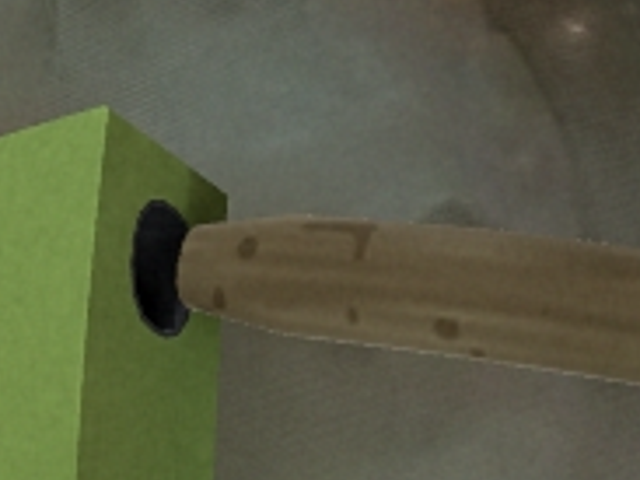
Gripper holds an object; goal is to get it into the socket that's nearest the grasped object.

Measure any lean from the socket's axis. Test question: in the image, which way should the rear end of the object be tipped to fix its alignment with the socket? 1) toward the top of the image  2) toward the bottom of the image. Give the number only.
1
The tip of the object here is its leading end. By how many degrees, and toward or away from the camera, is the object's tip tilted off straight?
3.1 degrees, away from the camera.
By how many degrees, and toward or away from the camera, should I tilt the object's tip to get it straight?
3.1 degrees, toward the camera.
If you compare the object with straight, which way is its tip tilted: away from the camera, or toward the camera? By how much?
Away from the camera, 3.1 degrees
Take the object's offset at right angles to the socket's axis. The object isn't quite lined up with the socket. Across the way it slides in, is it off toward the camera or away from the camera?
away
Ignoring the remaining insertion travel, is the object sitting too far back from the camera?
Yes.
